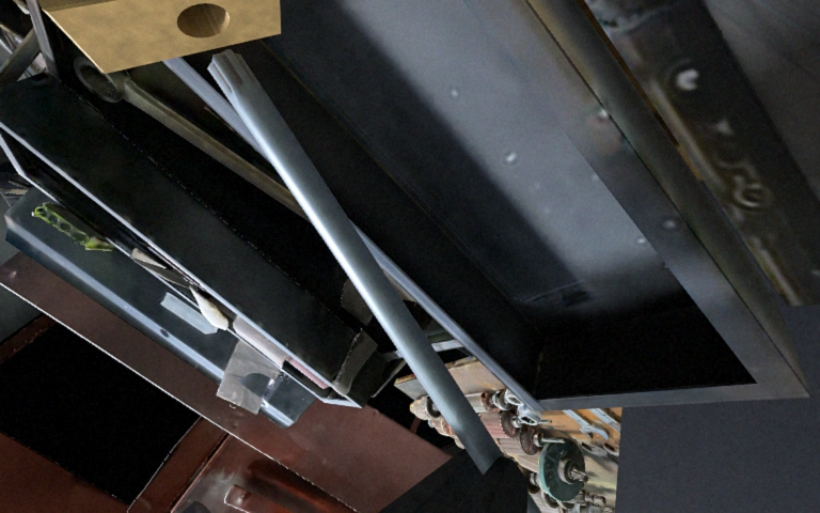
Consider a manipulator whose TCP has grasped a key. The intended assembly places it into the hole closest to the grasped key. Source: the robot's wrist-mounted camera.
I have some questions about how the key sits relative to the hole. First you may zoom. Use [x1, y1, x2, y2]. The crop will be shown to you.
[110, 0, 320, 210]
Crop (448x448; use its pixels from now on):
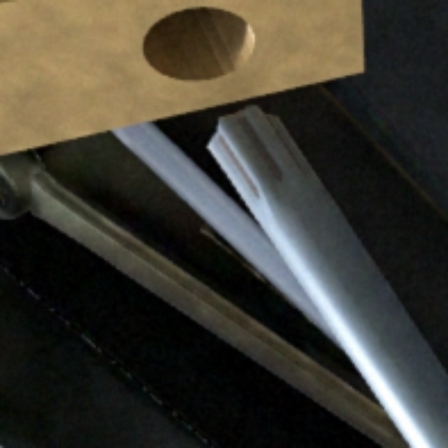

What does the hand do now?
Tilt the key's tail end 9 degrees to the left, pivoting on its leading end. Shift the key 1.9 mm nearer to the camera. Then push it straight in.

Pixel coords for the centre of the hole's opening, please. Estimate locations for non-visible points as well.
(200, 46)

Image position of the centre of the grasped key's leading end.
(240, 126)

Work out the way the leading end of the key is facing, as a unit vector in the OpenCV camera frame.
[-0.53, -0.83, -0.16]

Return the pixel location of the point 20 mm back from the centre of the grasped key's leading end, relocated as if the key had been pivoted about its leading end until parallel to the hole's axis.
(318, 292)

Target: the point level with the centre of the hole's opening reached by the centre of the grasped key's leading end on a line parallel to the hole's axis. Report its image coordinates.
(207, 56)
